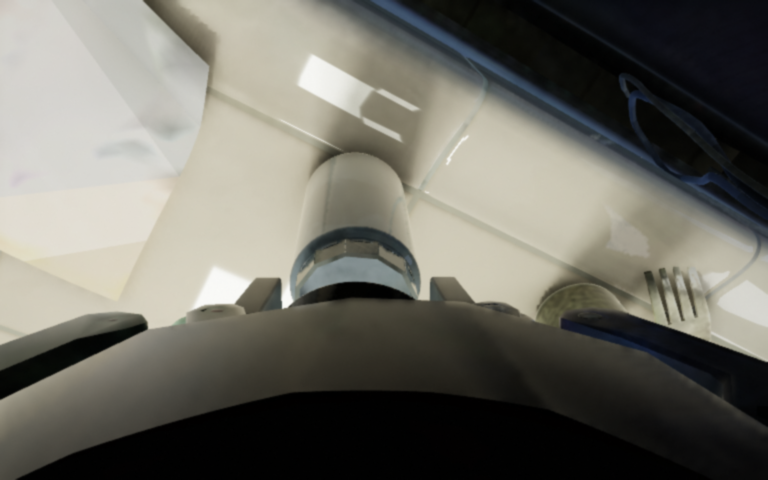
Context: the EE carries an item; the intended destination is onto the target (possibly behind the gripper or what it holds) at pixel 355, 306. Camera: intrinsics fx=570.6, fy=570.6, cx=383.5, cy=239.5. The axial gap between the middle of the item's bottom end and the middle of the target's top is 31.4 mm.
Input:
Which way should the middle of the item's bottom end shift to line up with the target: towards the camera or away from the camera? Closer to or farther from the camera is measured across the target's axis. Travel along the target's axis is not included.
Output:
away
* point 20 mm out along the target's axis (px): (356, 348)
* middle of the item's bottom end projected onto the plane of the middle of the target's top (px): (355, 287)
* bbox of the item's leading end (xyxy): [267, 280, 443, 418]

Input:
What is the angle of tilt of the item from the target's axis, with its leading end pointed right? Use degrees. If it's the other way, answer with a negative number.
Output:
1
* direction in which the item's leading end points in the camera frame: [-0.04, -0.48, 0.88]
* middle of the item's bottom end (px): (356, 354)
